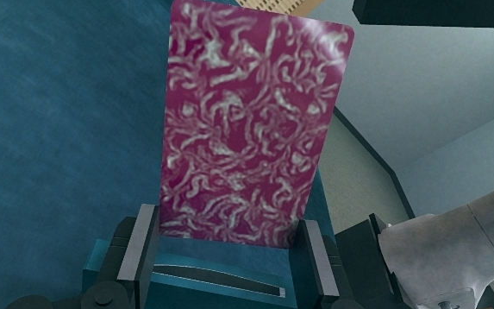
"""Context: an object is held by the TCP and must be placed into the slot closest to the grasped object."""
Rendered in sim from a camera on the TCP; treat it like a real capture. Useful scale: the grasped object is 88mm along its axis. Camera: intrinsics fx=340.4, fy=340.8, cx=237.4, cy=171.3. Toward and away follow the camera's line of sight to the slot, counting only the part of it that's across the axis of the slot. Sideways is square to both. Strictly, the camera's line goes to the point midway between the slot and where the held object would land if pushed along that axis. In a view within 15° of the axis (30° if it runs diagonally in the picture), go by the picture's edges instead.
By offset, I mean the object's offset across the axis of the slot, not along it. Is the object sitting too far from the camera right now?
Yes
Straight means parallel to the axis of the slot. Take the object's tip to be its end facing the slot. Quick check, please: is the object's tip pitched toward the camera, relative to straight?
Yes
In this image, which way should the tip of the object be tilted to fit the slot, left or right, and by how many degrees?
Left, 15 degrees
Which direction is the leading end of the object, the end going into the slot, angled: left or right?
right
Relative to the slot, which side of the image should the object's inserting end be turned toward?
Left
